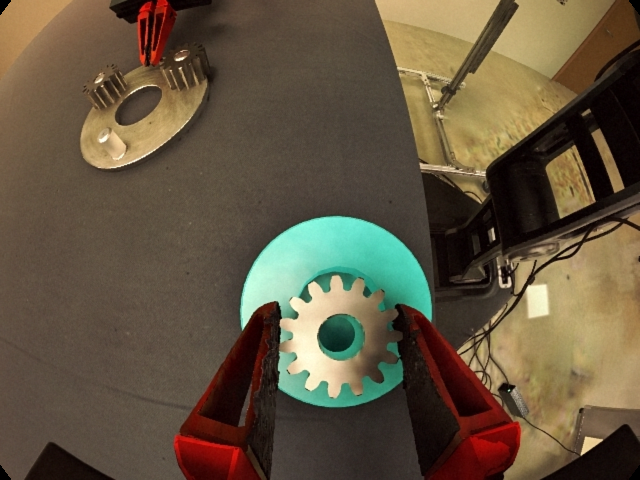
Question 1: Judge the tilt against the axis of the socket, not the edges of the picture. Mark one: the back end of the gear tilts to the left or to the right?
left
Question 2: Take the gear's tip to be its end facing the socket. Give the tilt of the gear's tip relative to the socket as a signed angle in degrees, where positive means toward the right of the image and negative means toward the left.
+5°
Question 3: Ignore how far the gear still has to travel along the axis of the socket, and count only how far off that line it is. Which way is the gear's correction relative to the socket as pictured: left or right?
Right
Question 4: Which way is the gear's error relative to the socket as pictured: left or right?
Left
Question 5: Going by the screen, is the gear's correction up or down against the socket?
The correction is up on the screen.
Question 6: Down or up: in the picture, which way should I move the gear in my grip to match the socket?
up
